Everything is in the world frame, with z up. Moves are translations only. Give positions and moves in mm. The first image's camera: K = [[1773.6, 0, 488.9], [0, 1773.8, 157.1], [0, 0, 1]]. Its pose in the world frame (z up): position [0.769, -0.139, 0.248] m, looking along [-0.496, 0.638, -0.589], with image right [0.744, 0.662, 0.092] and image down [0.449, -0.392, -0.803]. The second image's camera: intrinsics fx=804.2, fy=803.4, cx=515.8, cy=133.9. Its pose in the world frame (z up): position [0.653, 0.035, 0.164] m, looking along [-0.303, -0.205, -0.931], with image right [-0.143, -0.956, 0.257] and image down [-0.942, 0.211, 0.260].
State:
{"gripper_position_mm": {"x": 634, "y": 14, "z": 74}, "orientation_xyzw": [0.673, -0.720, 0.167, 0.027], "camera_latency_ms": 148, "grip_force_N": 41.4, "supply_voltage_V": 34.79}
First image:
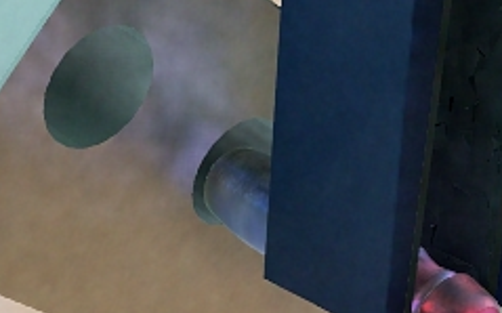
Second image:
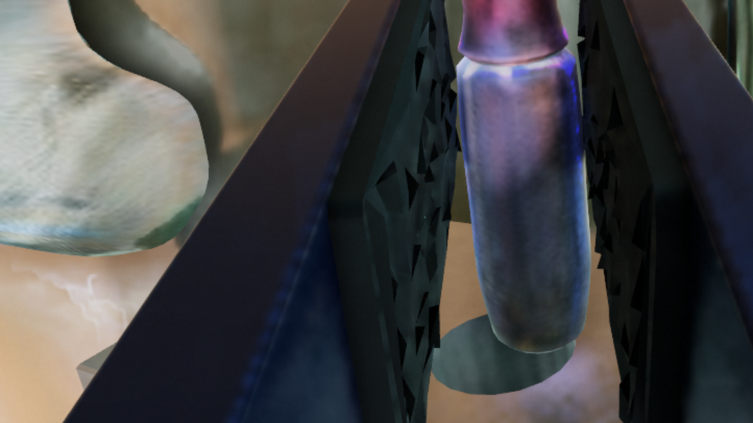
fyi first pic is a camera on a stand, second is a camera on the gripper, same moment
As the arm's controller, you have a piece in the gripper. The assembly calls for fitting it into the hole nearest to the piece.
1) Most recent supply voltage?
34.79 V
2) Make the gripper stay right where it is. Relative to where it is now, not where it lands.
{"x": 0, "y": 0, "z": 0}
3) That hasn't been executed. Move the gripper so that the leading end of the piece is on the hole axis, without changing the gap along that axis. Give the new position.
{"x": 634, "y": 19, "z": 71}
